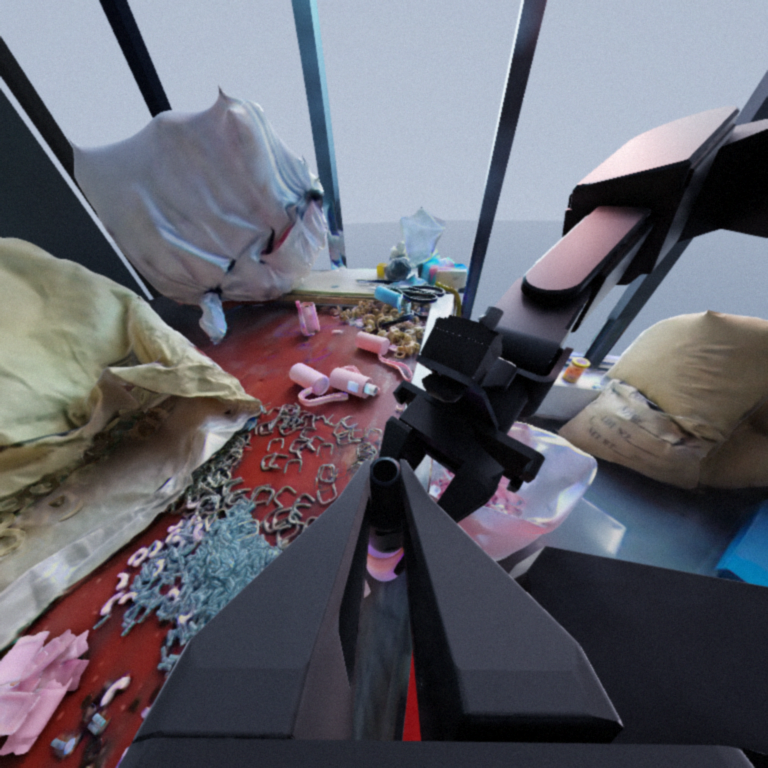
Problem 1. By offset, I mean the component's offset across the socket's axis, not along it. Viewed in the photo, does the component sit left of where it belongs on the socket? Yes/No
No
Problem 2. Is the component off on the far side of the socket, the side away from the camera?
No
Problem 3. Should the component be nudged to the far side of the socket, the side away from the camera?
Yes
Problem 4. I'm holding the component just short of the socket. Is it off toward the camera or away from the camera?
It's off toward the camera.
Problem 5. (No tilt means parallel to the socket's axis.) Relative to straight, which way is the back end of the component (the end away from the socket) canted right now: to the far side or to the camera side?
Far side
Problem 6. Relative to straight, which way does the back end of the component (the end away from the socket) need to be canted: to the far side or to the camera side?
Camera side
